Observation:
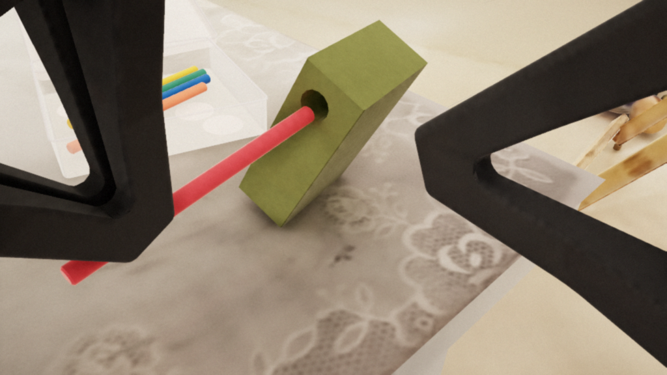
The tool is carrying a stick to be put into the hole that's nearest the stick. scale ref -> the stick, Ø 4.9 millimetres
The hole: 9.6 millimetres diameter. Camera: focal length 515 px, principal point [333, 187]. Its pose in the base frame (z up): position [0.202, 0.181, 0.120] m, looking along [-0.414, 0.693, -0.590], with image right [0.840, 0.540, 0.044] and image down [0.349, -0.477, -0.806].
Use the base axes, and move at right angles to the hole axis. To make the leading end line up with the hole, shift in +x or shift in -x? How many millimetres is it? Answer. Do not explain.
+x, 1.3 mm

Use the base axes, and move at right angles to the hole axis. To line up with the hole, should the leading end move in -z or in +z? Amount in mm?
+z, 2.6 mm

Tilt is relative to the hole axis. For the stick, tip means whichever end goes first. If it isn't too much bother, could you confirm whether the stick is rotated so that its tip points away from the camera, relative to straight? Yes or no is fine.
No

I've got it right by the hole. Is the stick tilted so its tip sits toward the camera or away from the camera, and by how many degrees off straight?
Tip toward the camera, 10°

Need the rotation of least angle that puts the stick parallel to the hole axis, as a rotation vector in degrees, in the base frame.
[-7, 0, 7]

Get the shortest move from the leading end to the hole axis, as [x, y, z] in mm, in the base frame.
[1.3, 0.0, 2.6]

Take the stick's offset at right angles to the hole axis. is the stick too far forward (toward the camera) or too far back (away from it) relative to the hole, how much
too far back, 2.7 mm
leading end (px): [309, 113]
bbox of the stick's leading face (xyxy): [302, 105, 315, 120]
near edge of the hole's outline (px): [325, 98]

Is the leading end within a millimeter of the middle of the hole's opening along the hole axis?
yes
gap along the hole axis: 0.6 mm
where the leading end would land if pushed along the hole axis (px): [310, 112]
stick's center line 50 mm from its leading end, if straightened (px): [178, 199]
